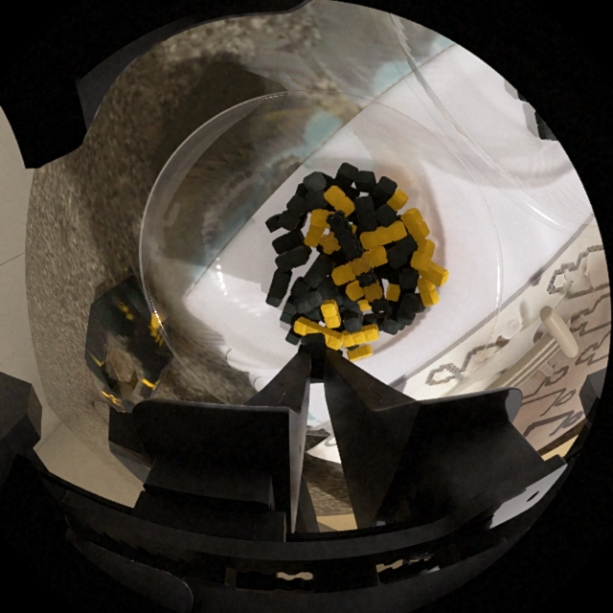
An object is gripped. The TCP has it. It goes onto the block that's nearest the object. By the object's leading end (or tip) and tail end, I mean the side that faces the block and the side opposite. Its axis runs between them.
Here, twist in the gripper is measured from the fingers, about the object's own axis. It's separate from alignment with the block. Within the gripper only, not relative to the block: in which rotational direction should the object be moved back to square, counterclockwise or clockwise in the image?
Clockwise
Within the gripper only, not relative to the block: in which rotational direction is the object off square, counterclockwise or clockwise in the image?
Counterclockwise
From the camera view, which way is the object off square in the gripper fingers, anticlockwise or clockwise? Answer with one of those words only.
anticlockwise
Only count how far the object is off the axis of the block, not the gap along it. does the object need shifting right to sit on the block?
yes
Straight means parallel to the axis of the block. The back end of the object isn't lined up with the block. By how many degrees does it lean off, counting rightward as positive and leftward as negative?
+15°
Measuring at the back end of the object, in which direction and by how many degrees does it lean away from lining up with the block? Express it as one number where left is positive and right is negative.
-15°
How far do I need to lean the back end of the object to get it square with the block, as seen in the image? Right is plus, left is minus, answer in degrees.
-15°
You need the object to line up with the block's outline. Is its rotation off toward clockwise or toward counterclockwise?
It's off toward clockwise.
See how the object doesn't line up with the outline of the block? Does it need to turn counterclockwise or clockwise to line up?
counterclockwise
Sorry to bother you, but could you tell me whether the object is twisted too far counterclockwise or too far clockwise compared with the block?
Clockwise
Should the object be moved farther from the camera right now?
No
